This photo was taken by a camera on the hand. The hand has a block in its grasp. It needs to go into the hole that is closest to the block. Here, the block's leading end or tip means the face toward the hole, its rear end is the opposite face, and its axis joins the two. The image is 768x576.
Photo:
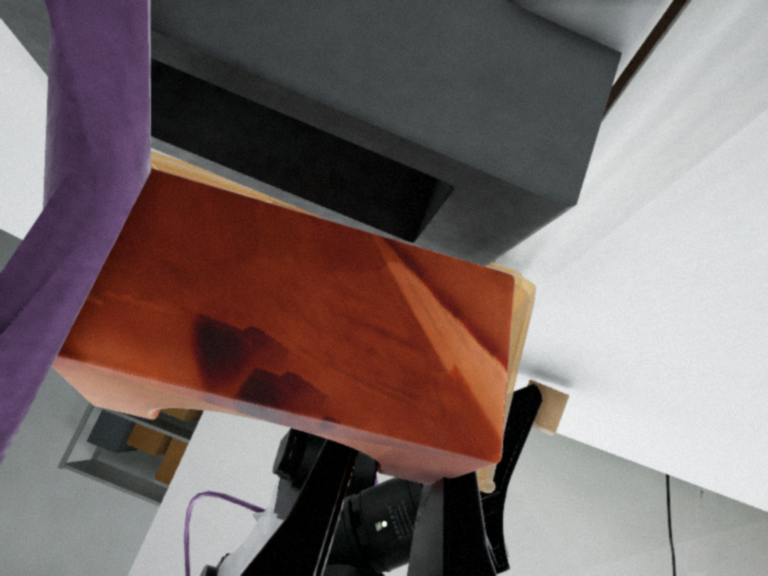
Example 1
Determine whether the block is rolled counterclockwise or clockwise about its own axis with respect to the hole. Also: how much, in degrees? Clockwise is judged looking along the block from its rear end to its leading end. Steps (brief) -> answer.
Across its leading end, its midline runs from (146, 216) to (480, 310)
Matched to the hole, that would run from (146, 217) to (481, 310)
So it's rolled about 1° clockwise
=> 1° clockwise

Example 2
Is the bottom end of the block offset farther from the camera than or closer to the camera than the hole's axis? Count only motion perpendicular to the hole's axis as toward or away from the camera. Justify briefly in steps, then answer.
Leading end at (320, 265), hole at (268, 152)
Gap along the axis ≈ 14.2 mm
Pushed straight in, it lands at (349, 194)
Its miss has a component of 2.9 px farther from the camera
Scale that way ≈ 2.14 px/mm
Offset = 2.9 / 2.14 = 1.4 mm
=> farther

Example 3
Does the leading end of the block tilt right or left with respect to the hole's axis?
left

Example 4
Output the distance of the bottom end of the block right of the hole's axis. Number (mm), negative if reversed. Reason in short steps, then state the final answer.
Leading end at (320, 265), hole at (268, 152)
Gap along the axis ≈ 14.2 mm
Pushed straight in, it lands at (349, 194)
Its miss has a component of 91.7 px right
Scale that way ≈ 5.85 px/mm
Offset = 91.7 / 5.85 = 15.7 mm
=> 15.7

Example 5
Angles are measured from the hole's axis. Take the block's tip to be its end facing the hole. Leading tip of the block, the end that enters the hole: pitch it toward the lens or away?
Toward the lens

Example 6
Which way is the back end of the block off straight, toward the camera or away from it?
Toward the camera, by 16°.

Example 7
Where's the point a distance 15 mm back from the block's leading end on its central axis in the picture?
(297, 344)

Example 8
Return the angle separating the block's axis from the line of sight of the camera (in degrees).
61

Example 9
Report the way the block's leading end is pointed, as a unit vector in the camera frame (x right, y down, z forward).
[0.18, -0.86, 0.47]

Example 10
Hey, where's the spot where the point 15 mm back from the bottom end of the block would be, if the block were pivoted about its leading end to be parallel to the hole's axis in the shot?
(286, 346)
